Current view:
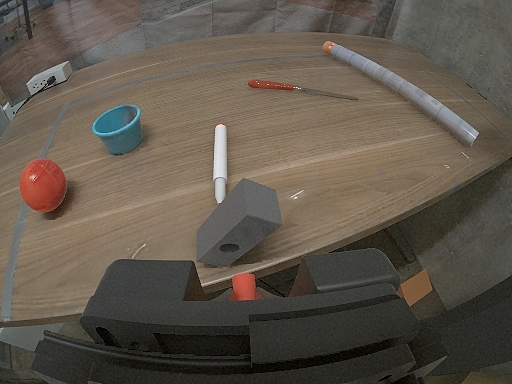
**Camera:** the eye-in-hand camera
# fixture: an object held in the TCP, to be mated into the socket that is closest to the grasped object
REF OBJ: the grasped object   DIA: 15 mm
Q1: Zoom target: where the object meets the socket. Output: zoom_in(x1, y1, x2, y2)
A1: zoom_in(170, 200, 290, 320)
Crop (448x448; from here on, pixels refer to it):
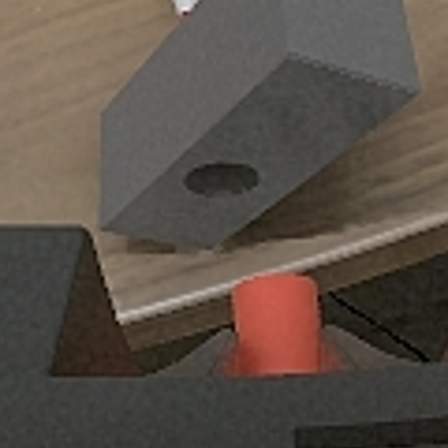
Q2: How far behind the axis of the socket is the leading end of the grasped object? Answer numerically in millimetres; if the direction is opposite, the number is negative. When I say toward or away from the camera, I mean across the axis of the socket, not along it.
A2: -14.3
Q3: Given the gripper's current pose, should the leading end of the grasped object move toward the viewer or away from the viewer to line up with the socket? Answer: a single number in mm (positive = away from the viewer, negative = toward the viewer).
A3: 14.3
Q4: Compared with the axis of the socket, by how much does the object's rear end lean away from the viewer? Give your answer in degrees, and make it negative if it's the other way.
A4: 0
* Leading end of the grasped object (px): (274, 287)
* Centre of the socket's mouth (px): (222, 180)
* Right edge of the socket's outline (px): (260, 177)
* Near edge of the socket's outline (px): (220, 162)
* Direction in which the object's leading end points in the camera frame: [-0.10, -0.77, 0.63]
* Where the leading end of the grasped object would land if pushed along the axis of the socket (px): (260, 145)
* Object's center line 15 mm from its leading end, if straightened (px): (282, 365)
